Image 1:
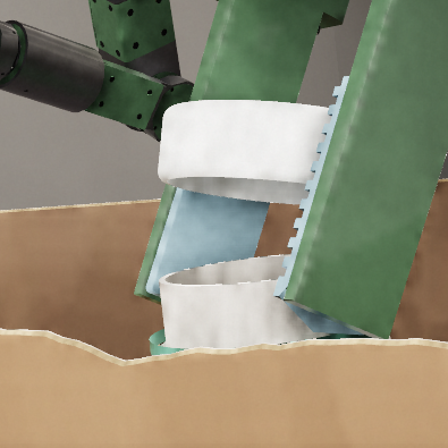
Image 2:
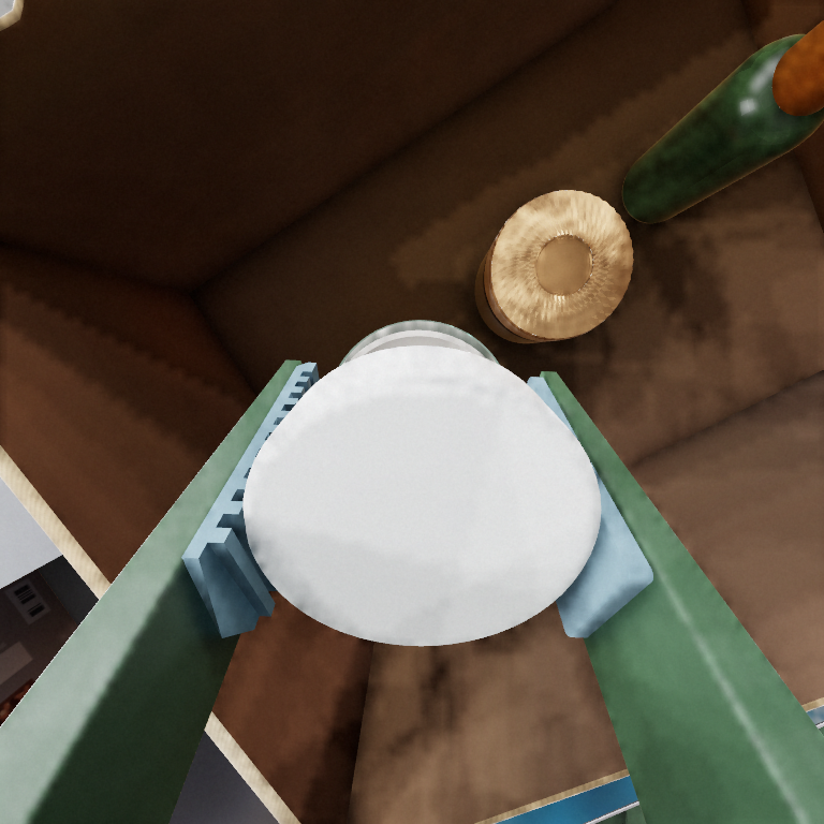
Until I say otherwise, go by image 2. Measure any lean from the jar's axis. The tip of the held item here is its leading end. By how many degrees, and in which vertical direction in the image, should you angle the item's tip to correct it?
15° down
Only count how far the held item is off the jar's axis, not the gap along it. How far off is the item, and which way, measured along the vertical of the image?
6.6 mm toward the bottom
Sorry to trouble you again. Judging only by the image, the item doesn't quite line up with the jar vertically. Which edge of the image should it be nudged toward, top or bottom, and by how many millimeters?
Top, 6.6 mm
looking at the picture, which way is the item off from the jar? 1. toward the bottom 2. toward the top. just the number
1
